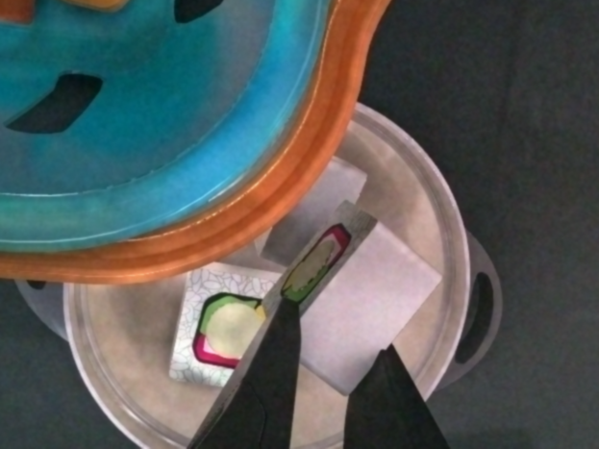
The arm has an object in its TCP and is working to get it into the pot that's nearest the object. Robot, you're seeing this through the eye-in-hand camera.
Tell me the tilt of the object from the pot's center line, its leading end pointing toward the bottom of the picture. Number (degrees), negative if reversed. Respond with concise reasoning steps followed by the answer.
Leading end at [331, 272]
30 mm back along its center line: [356, 302]
If it were straight, that would be at [356, 303]
The difference has a component of 0.8 px toward the top of the picture
At about 4.09 px/mm, that's 0.8 / 4.09 = 0.2 mm
Its tail end leans asin(0.2 / 30) = 0° that way
Answer: 0

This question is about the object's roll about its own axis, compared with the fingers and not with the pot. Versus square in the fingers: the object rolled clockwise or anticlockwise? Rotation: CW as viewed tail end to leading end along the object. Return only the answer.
Clockwise

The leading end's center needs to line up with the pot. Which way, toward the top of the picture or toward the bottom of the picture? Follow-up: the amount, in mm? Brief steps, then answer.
Leading end at [331, 272], pot at [279, 290]
Gap along the axis ≈ 3.8 mm
Pushed straight in, it lands at [328, 269]
Its miss has a component of 18.6 px toward the top of the picture
Scale that way ≈ 3.45 px/mm
Offset = 18.6 / 3.45 = 5.4 mm
Answer: 5.4 mm down
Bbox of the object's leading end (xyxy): [260, 198, 399, 344]
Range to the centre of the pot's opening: 19.9 cm
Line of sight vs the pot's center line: 17 degrees
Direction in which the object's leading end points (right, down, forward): [-0.21, -0.10, 0.97]
